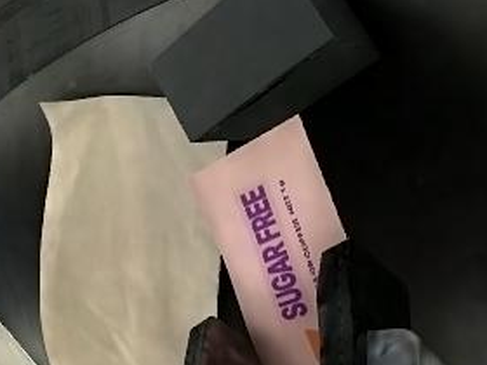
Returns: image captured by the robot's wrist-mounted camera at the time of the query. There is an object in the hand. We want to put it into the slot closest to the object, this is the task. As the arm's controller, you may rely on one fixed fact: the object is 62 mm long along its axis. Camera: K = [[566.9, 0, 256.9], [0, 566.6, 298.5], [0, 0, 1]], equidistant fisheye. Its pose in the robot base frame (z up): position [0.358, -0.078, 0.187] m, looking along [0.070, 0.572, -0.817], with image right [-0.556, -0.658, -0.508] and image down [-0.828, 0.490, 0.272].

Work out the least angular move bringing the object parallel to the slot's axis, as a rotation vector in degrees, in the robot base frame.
[-1, -5, 6]
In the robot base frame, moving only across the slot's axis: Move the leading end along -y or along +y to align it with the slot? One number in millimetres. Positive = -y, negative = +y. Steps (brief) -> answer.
Move right ≈ 12.3 mm, along [-0.11, -0.89, -0.45]
Move to the far side ≈ 25.4 mm, along [0.05, 0.45, -0.89]
y: 12.3 × -0.89 + 25.4 × 0.45 = 0.5 mm
Final answer: -0.5
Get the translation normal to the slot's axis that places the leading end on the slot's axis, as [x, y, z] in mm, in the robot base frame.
[0.0, 0.4, -28.3]
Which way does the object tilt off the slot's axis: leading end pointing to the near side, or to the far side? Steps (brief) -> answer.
If it were straight, the object would be seen about 76° from end-on
It's seen about 74° from end-on
Its tail end leans 76 - 74 = 2° to the near side, so its leading end points to the far side
Final answer: Far side
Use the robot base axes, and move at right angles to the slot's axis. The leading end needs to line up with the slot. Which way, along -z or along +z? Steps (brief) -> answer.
Move right ≈ 12.3 mm, along [-0.11, -0.89, -0.45]
Move to the far side ≈ 25.4 mm, along [0.05, 0.45, -0.89]
z: 12.3 × -0.45 + 25.4 × -0.89 = -28.1 mm
Final answer: -z
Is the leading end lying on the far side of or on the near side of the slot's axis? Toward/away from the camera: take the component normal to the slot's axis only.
Near side
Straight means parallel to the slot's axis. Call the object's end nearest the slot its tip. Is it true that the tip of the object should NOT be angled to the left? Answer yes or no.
no
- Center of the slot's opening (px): (263, 94)
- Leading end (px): (240, 146)
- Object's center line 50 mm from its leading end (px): (313, 338)
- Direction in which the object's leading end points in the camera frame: [-0.35, -0.94, 0.02]
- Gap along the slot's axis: 17.1 mm
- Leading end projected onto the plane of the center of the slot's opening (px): (208, 89)
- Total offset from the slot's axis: 28.3 mm
